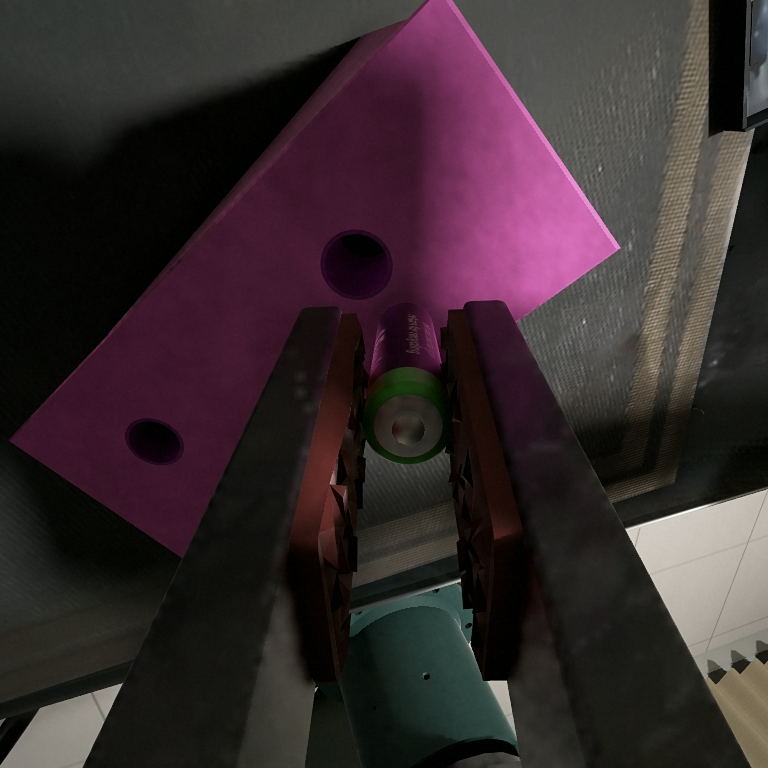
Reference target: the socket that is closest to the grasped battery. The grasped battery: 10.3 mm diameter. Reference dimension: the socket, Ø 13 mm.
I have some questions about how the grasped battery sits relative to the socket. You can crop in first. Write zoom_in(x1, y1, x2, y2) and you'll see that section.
zoom_in(170, 180, 500, 510)
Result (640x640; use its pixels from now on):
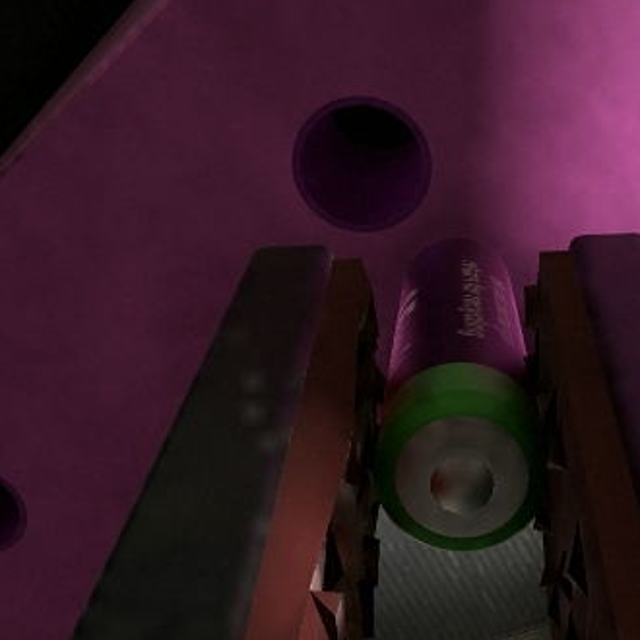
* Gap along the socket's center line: 15.1 mm
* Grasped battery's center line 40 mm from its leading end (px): (461, 455)
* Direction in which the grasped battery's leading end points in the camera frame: [0.03, -0.35, 0.94]
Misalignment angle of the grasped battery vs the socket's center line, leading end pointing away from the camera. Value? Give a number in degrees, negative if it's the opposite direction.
10.2
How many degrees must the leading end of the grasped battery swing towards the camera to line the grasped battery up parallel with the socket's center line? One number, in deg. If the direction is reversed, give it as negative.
10.2
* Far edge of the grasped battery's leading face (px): (449, 339)
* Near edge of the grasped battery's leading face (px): (464, 235)
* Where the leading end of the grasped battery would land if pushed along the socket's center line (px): (457, 229)
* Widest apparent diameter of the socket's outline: 124 px
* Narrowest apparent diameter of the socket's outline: 118 px
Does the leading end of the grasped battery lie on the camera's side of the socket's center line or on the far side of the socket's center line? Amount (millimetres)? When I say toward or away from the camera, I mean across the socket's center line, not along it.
Far side, 5.6 mm
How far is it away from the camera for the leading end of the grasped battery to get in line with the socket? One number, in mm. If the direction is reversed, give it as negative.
-5.6
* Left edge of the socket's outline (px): (300, 158)
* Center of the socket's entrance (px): (361, 166)
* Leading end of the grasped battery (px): (456, 288)
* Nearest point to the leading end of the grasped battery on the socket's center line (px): (348, 218)
